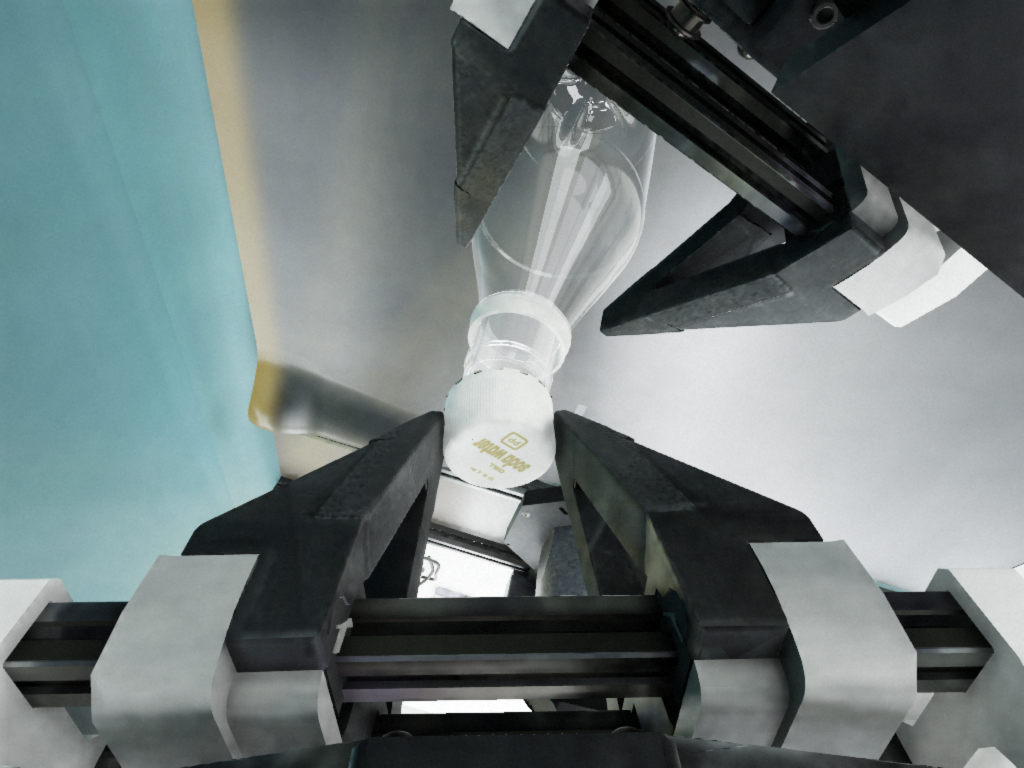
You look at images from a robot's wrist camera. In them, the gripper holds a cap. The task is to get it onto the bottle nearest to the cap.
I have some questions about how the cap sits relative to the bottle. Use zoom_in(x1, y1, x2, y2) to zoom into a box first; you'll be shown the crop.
zoom_in(390, 340, 570, 520)
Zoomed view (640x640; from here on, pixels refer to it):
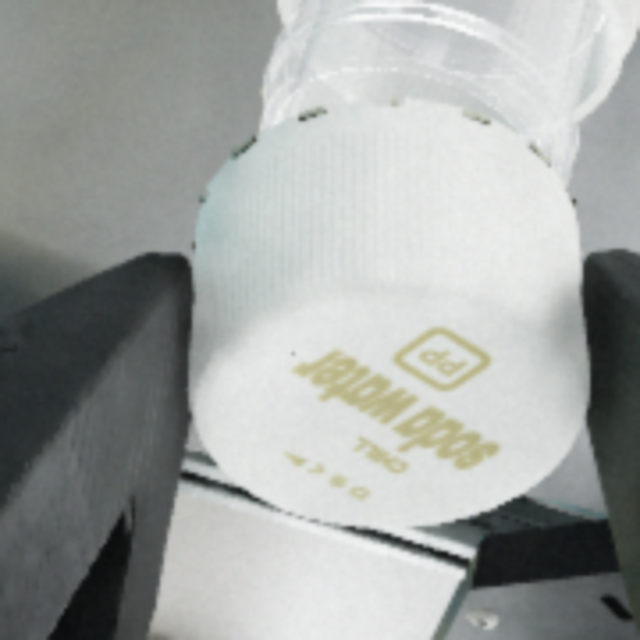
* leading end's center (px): (387, 235)
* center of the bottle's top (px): (405, 163)
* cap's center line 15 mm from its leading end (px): (389, 381)
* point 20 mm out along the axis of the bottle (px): (345, 362)
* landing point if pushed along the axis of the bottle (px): (405, 176)
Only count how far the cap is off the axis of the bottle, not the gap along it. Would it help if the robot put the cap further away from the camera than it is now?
No
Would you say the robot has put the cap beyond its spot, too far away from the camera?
Yes
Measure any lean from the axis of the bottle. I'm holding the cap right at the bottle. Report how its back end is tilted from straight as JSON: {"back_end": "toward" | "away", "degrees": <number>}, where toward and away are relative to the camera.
{"back_end": "toward", "degrees": 8}
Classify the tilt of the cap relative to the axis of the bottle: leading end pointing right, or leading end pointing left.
left
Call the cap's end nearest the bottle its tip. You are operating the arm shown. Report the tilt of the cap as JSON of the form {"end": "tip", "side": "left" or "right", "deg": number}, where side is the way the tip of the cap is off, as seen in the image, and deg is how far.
{"end": "tip", "side": "left", "deg": 13}
